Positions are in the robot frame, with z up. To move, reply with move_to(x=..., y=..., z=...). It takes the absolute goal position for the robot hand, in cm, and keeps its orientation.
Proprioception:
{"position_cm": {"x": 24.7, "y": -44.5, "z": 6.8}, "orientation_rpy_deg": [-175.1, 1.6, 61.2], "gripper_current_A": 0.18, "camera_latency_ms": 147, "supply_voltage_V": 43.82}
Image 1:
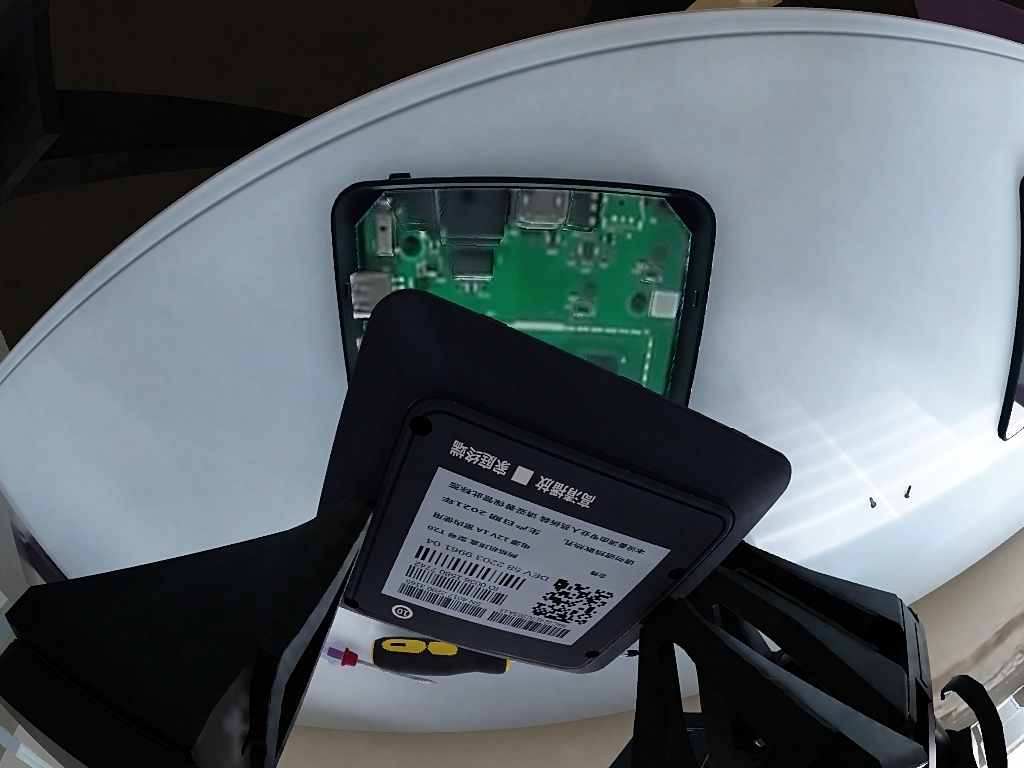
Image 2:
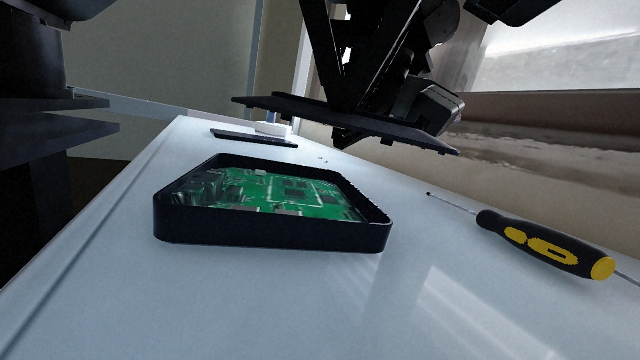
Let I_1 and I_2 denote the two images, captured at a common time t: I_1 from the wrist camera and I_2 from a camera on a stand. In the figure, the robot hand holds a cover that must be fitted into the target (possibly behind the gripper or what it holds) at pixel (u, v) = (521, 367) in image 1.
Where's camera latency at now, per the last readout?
147 ms
